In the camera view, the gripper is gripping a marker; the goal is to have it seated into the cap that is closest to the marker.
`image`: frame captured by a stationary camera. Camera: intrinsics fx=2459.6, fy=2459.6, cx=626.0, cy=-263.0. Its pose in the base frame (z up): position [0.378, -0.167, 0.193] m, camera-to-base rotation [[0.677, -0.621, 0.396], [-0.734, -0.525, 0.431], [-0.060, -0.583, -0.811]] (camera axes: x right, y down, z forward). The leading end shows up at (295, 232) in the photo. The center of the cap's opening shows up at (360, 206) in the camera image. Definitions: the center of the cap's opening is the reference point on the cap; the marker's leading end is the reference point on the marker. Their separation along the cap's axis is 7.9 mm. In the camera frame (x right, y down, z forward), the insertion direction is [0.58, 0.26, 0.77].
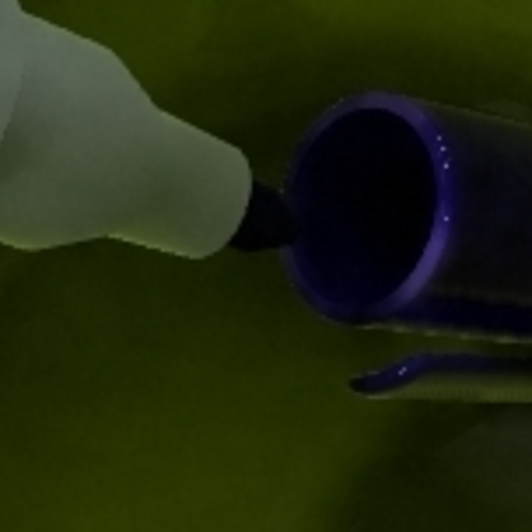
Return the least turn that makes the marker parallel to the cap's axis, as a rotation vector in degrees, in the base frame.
[6, -5, 6]
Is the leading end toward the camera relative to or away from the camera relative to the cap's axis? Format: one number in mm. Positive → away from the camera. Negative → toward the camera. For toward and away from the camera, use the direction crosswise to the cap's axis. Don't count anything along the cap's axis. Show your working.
Leading end at (295, 232), cap at (360, 206)
Gap along the axis ≈ 7.9 mm
Pushed straight in, it lands at (377, 245)
Its miss has a component of 23.5 px toward the camera
Scale that way ≈ 11.17 px/mm
Offset = 23.5 / 11.17 = 2.1 mm
Final answer: -2.1
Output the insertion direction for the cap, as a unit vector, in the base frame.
[0.54, -0.23, -0.81]
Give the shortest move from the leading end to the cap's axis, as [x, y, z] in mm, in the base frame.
[1.2, 2.9, 0.0]
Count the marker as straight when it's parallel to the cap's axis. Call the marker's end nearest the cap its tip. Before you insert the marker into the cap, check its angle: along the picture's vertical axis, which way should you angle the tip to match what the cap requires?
Up
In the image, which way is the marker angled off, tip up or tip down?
Tip down
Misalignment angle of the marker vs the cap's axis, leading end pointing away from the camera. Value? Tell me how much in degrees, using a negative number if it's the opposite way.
-4
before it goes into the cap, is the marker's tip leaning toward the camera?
yes
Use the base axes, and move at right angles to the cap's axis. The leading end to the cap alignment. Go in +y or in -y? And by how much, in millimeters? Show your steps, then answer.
Move down in the image ≈ -2.3 mm, along [-0.79, -0.48, -0.38]
Move away from the camera ≈ 2.1 mm, along [-0.30, 0.84, -0.44]
y: -2.3 × -0.48 + 2.1 × 0.84 = 2.9 mm
Final answer: +y, 2.9 mm
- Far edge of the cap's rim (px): (289, 195)
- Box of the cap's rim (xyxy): [288, 107, 436, 307]
